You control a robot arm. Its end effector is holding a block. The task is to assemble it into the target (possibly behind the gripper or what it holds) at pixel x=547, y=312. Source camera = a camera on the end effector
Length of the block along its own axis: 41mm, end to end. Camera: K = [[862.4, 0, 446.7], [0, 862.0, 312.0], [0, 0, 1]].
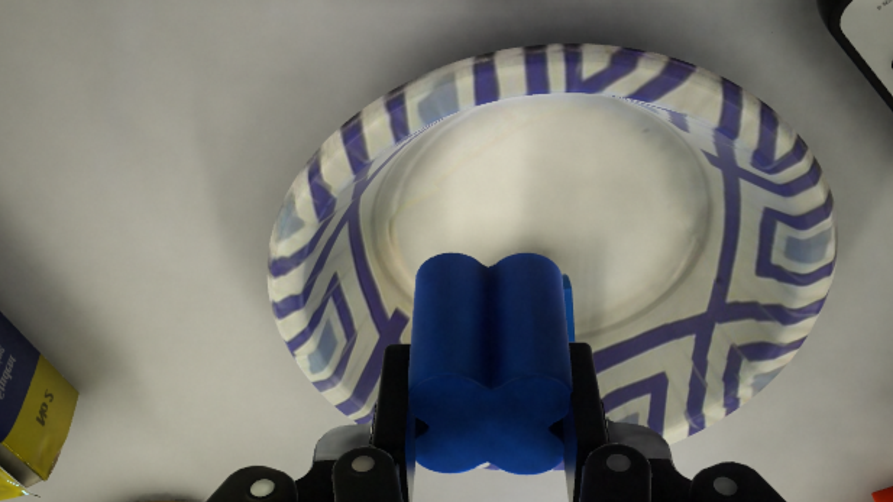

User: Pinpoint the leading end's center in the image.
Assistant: (487, 305)
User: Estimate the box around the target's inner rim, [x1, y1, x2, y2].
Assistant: [303, 93, 801, 460]
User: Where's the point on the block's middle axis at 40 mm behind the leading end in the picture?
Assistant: (491, 430)
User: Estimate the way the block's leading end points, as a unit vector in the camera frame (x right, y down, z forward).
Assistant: [0.02, -0.70, 0.72]
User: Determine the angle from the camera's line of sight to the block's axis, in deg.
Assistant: 44 degrees
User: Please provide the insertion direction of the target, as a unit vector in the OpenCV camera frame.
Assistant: [0.01, -0.69, 0.72]
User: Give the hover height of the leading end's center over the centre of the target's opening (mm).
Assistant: 8 mm
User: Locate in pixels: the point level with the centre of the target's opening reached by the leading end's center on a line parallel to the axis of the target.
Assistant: (487, 285)
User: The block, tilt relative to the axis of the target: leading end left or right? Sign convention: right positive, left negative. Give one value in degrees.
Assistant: 1
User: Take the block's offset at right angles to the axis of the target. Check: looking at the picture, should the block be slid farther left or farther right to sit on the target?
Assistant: Farther right
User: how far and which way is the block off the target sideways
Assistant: 15 mm left
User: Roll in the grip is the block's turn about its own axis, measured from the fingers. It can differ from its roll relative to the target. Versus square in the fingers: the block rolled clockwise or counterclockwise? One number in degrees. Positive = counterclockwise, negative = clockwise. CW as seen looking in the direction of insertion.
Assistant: 0
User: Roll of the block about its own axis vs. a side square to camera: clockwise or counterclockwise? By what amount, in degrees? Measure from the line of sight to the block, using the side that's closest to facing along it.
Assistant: Clockwise, 2 degrees
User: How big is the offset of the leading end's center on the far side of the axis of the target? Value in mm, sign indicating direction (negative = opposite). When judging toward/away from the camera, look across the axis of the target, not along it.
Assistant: -12
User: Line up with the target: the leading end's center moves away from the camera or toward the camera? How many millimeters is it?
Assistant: Away, 12 mm
